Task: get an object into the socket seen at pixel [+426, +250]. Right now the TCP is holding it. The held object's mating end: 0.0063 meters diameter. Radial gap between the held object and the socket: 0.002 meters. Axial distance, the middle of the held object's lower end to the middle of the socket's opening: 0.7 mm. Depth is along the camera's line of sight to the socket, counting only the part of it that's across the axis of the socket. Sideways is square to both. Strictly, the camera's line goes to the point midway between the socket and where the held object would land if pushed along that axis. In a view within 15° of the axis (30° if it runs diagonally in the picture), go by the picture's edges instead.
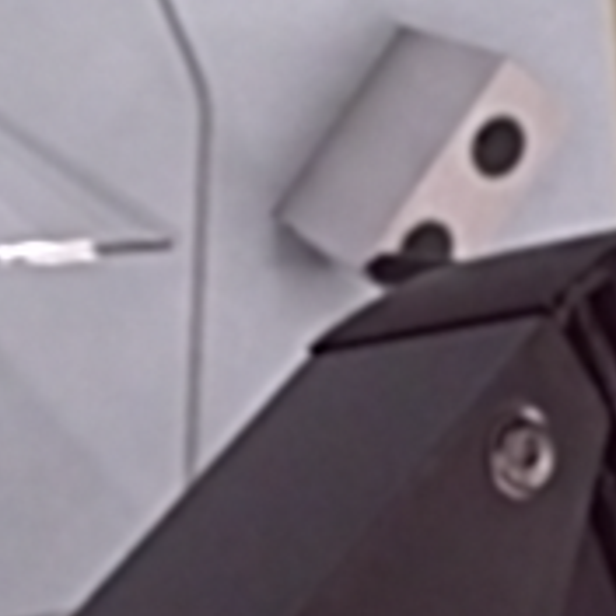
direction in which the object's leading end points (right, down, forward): [-0.34, -0.07, 0.94]
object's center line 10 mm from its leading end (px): (401, 271)
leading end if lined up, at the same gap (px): (428, 252)
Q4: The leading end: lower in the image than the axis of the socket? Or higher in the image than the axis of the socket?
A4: lower
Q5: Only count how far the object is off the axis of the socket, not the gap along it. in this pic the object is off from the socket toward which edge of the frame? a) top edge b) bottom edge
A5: b
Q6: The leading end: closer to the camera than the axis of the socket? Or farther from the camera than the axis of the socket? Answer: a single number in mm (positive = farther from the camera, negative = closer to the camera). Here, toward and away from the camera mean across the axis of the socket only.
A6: -8
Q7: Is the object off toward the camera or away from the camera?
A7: toward the camera
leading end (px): (376, 267)
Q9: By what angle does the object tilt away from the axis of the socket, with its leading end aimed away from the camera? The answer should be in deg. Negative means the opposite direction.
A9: 11
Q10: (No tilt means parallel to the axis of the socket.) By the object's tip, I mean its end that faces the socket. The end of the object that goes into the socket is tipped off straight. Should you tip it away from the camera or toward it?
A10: toward
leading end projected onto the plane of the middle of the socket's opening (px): (374, 266)
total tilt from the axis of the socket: 14°
